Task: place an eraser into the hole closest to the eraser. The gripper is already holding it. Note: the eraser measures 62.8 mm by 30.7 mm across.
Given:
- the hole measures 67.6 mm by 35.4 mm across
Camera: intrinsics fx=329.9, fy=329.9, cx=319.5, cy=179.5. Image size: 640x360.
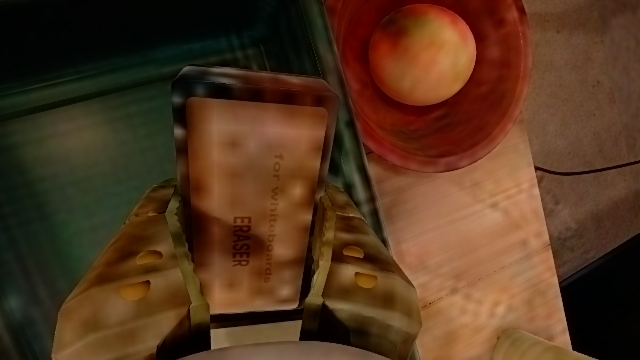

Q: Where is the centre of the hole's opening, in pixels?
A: [250, 294]
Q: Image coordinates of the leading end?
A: [248, 291]
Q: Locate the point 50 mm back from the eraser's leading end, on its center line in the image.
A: [251, 222]
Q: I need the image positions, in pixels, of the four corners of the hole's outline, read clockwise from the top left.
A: [193, 279], [298, 273], [311, 309], [188, 321]
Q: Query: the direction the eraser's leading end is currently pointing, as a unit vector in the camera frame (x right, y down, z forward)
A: [-0.14, 0.87, 0.47]
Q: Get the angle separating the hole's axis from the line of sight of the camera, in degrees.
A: 51°
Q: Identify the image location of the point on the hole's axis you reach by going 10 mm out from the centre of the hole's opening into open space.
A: [251, 280]
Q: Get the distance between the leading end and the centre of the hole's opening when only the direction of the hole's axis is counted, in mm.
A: 6 mm
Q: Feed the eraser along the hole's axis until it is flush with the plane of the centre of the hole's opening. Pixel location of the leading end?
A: [247, 300]
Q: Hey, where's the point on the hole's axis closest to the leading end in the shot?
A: [251, 285]
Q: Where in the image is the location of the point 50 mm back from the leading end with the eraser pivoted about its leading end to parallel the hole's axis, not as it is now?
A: [253, 214]
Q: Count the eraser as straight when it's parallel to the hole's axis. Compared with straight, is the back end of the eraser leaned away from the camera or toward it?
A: Toward the camera
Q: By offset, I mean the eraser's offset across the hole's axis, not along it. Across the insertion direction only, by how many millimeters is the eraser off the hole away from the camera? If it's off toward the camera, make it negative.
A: -6 mm
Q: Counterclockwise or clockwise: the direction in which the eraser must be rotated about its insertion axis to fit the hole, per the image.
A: counterclockwise
